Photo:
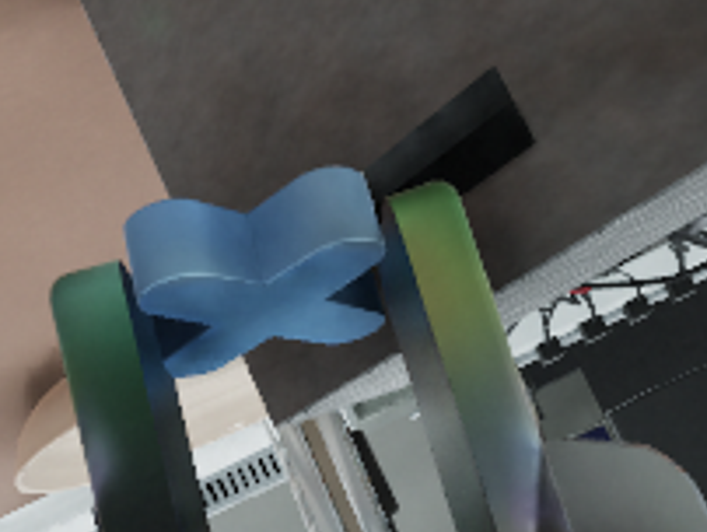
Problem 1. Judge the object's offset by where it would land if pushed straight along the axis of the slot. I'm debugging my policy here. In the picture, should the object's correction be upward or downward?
Upward
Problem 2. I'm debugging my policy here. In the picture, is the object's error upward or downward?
Downward
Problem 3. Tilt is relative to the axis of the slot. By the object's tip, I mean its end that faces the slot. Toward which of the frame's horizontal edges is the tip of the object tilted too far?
Toward the bottom edge
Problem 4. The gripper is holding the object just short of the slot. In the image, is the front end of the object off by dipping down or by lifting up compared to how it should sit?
down
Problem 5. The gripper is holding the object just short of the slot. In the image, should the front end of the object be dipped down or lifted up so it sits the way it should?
up
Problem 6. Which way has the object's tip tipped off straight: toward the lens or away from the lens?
Toward the lens, by 4°.
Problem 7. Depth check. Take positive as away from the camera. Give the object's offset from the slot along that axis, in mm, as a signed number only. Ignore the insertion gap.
+2.3
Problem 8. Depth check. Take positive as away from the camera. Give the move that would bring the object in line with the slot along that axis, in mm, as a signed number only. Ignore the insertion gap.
-2.3
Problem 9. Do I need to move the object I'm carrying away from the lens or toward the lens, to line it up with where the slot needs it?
I need to move it toward the lens.
